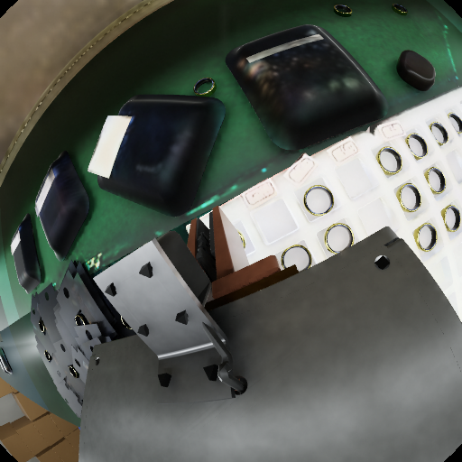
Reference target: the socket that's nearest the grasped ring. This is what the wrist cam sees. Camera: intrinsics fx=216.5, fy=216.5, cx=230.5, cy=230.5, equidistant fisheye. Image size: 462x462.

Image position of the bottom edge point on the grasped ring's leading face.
[234, 258]

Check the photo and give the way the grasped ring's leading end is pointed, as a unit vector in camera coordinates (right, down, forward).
[0.20, -0.13, 0.97]

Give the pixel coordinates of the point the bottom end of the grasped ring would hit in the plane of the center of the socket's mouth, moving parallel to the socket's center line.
[233, 242]

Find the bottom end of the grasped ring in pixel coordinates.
[230, 242]

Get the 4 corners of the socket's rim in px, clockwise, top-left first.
[209, 234], [239, 217], [256, 250], [224, 266]

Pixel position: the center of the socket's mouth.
[232, 242]

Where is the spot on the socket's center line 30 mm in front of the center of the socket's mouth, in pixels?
[218, 244]
